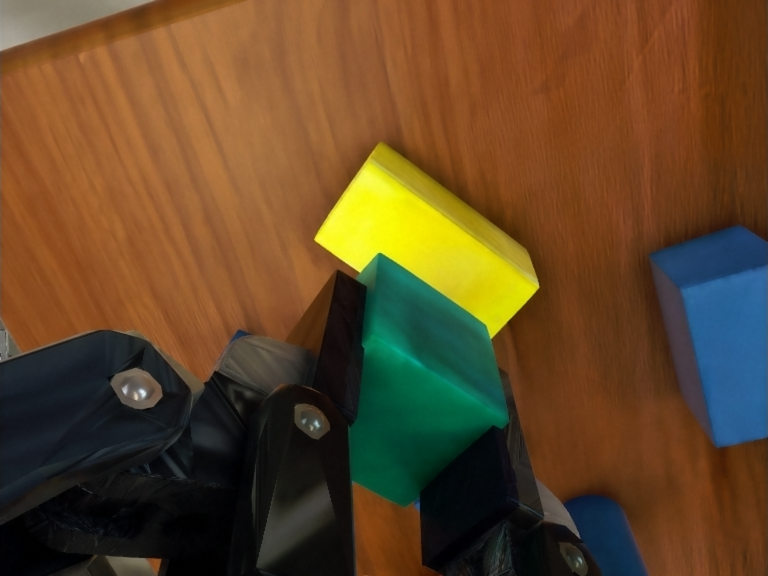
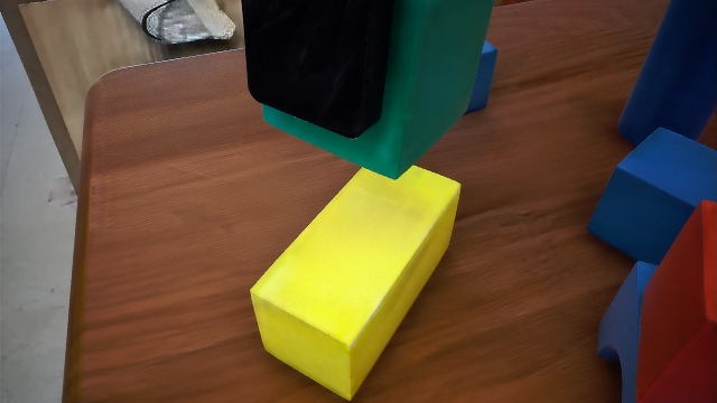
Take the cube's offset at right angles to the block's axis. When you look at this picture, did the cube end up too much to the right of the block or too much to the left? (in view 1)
left
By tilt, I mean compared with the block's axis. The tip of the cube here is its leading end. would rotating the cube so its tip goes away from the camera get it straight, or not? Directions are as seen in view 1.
yes
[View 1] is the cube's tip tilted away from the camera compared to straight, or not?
no
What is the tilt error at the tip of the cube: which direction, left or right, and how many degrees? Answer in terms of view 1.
Left, 3.6°
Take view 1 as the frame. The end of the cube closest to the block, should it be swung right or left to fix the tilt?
It should be swung right.
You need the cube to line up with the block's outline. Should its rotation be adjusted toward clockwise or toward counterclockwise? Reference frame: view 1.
It should be adjusted toward counterclockwise.
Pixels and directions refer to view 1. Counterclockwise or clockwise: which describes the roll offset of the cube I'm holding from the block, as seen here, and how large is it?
Clockwise, 1.8°.
